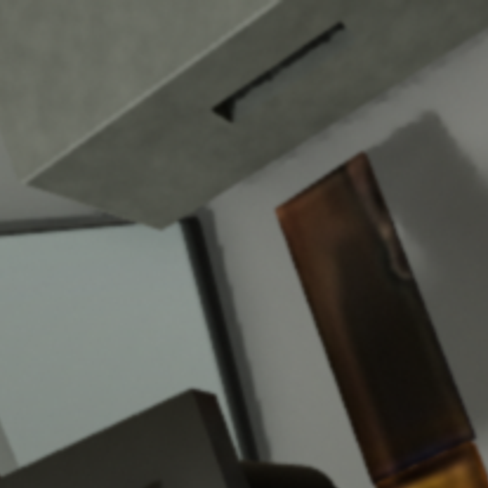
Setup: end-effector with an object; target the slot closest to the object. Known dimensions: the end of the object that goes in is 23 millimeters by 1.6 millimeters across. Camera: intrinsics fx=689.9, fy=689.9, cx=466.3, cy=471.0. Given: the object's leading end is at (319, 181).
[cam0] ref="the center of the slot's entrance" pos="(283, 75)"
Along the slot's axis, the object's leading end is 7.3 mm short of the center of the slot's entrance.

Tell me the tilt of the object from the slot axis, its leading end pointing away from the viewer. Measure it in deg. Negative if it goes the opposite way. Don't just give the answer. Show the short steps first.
If it were straight, the object would be seen about 63° from end-on
It's seen about 56° from end-on
Its rear end leans 63 - 56 = 7° toward the viewer, so its leading end points away from the viewer
So: 7

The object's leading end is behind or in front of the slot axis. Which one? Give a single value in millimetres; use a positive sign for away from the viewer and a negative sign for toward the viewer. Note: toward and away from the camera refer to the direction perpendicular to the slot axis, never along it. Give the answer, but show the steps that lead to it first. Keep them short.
Leading end at (319, 181), slot at (283, 75)
Gap along the axis ≈ 7.3 mm
Pushed straight in, it lands at (306, 149)
Its miss has a component of 76.5 px away from the viewer
Scale that way ≈ 3.21 px/mm
Offset = 76.5 / 3.21 = 23.8 mm
So: 23.8

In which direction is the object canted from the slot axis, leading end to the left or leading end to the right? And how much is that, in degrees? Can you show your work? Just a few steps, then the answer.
Leading end at (319, 181)
50 mm back along its center line: (401, 402)
If it were straight, that would be at (405, 408)
The difference has a component of 2.0 px to the left
At about 5.06 px/mm, that's 2.0 / 5.06 = 0.4 mm
Its rear end leans asin(0.4 / 50) = 0° that way
So: 0°

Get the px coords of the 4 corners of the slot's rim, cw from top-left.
(209, 109), (340, 20), (358, 40), (232, 123)
